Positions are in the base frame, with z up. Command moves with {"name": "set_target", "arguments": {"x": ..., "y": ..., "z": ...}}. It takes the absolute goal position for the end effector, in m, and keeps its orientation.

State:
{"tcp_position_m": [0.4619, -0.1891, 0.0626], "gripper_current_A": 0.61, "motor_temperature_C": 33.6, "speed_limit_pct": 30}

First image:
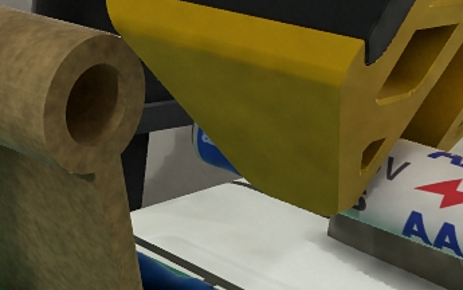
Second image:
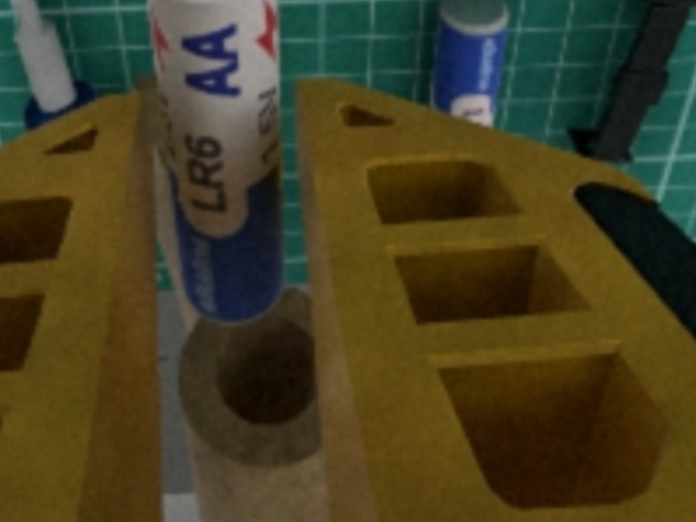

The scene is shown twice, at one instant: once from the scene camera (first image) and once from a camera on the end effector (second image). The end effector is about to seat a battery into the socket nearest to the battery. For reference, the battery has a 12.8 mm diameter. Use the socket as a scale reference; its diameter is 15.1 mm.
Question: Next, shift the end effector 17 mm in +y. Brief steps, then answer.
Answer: Now at [0.4619, -0.1891, 0.0626]
Move by [0.0000, 0.0170, 0.0000]
x: 0.4619 + 0.0000 = 0.4619
y: -0.1891 + 0.0170 = -0.1721
z: 0.0626 + 0.0000 = 0.0626
=> {"name": "set_target", "arguments": {"x": 0.4619, "y": -0.1721, "z": 0.0626}}
